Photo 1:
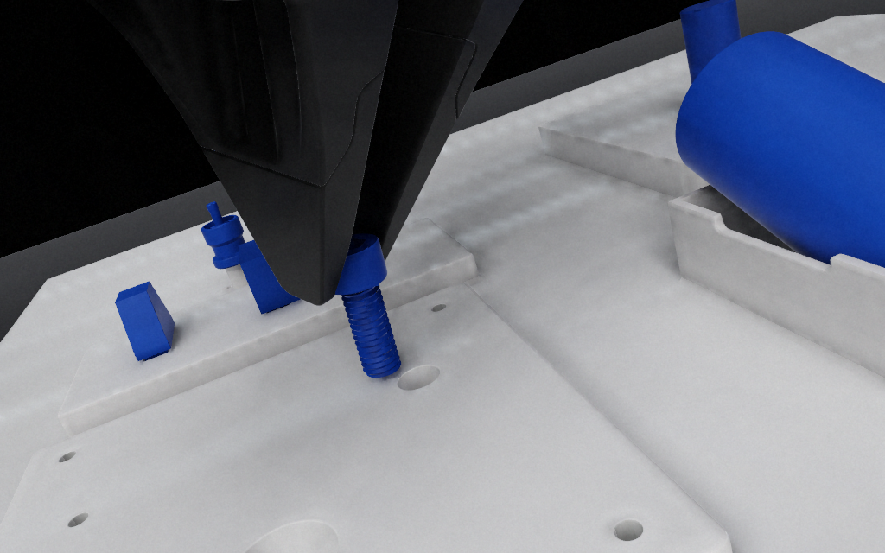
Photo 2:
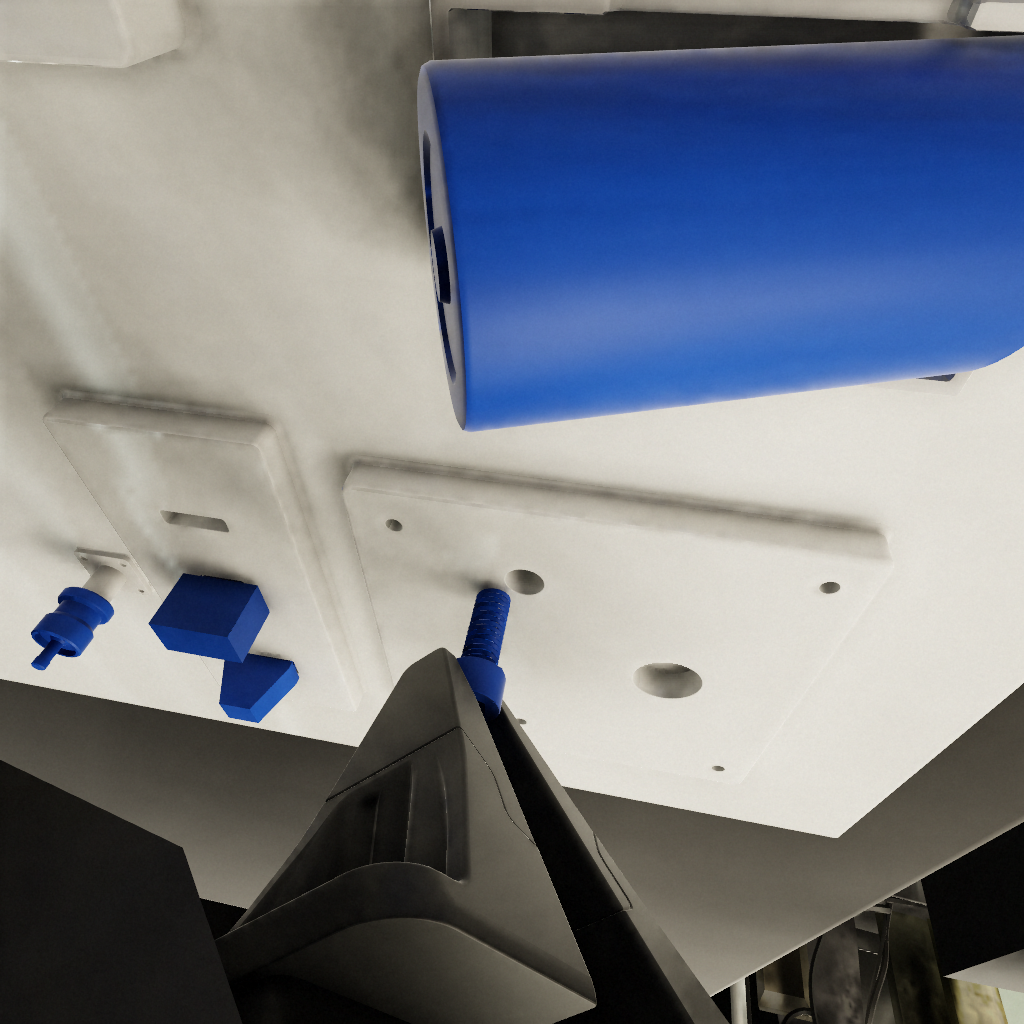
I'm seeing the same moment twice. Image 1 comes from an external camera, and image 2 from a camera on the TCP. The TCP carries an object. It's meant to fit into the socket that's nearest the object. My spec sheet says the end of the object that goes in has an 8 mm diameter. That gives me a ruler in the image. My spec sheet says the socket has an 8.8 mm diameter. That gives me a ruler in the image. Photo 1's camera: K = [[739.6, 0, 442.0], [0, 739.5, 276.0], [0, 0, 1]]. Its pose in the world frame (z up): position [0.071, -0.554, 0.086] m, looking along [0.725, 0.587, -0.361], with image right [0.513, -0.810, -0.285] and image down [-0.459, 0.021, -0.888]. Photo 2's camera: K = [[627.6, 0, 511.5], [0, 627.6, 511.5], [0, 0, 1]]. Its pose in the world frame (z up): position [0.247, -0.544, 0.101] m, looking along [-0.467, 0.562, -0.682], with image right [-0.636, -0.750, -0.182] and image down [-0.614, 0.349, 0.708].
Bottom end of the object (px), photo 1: [382, 367]
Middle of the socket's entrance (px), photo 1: [418, 376]
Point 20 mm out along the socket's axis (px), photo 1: [387, 290]
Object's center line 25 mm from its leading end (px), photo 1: [351, 259]
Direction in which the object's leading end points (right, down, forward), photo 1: [0.22, 0.90, 0.37]
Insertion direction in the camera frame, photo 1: [0.28, 0.89, 0.36]
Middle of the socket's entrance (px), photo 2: [524, 582]
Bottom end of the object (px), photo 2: [493, 599]
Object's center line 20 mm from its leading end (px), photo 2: [476, 672]
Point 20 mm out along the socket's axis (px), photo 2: [507, 659]
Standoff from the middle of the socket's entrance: 2 mm
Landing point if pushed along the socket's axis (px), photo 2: [495, 593]
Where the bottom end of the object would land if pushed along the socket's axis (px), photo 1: [385, 374]

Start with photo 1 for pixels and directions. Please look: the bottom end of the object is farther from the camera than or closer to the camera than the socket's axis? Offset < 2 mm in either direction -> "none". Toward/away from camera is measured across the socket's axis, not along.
Farther

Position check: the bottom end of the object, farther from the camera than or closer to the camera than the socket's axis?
Farther

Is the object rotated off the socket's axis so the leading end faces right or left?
Left

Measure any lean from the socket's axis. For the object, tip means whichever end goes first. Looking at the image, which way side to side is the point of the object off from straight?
Left

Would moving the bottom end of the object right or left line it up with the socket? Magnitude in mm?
Right, 6 mm

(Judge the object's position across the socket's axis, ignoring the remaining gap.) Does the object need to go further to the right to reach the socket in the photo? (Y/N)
Y

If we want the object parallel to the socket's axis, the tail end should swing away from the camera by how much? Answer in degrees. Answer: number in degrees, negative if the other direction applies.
1

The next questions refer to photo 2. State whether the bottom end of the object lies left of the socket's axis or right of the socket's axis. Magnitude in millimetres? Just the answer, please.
Left, 6 mm

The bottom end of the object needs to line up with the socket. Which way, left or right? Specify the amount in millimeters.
Right, 6 mm

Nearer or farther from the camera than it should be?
farther

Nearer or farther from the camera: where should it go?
nearer
